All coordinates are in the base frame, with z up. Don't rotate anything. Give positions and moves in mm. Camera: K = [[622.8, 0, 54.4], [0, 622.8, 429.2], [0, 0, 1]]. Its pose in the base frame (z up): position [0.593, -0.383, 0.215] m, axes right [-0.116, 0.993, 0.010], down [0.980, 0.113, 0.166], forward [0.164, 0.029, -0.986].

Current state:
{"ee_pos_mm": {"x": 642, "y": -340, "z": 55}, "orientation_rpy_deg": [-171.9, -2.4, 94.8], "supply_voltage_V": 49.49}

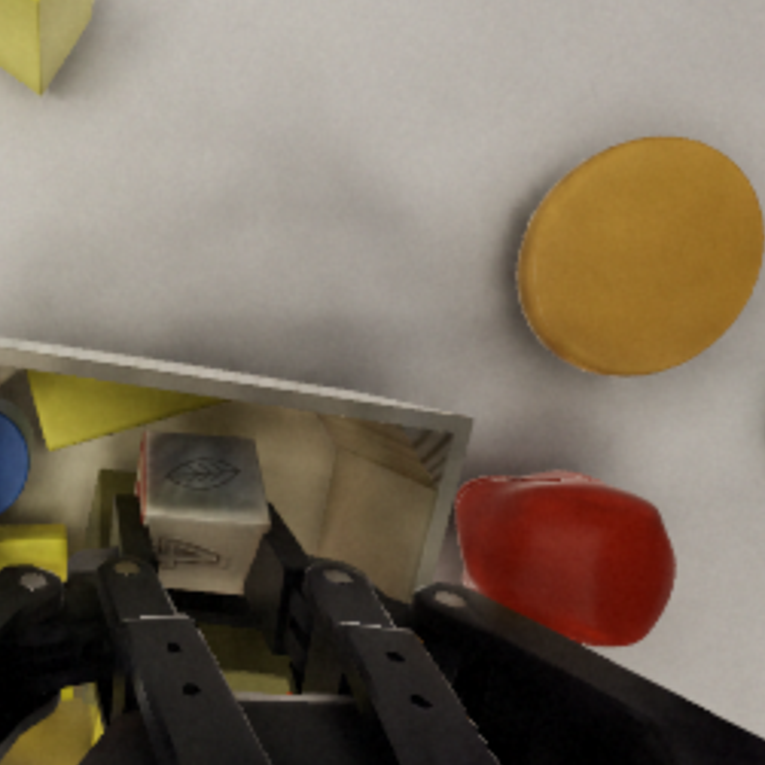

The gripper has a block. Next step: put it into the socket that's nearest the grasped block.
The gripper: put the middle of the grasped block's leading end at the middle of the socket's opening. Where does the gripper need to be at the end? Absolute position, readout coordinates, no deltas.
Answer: {"x": 646, "y": -340, "z": 53}
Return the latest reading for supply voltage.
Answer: 49.49 V
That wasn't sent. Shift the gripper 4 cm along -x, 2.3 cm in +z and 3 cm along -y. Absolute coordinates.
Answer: {"x": 602, "y": -370, "z": 78}
